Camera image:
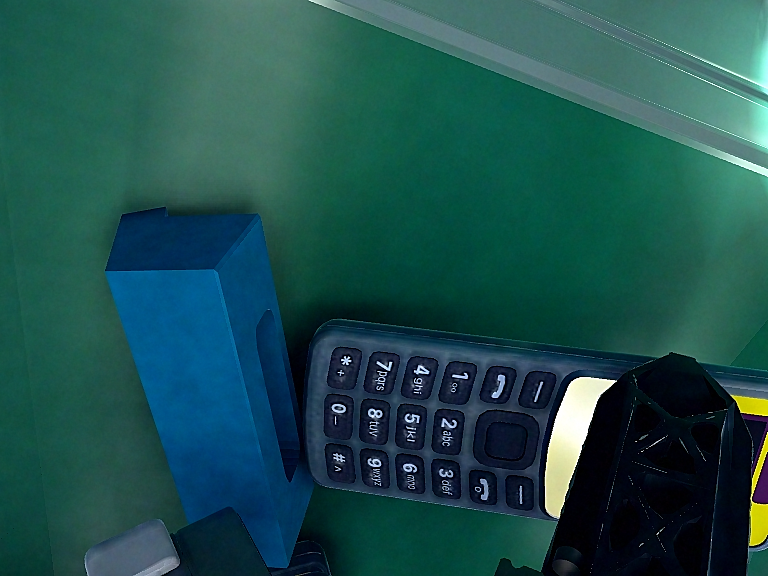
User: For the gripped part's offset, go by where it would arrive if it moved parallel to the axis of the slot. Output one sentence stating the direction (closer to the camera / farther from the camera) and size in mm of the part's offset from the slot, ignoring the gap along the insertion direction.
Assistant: The part is 11.6 mm farther from the camera.

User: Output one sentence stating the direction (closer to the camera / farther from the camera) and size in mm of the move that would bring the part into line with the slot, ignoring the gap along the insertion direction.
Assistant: Move it 11.6 mm closer to the camera.

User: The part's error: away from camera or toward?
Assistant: Away from the camera.

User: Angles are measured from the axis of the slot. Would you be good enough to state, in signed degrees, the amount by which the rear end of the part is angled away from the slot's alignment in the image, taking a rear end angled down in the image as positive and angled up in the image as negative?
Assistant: +7°

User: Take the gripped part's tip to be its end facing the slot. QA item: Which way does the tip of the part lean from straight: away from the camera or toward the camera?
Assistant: The tip leans 5° toward the camera.

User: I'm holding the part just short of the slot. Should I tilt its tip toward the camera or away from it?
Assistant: Away from the camera.

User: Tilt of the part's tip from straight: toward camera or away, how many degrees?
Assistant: Toward, 5°
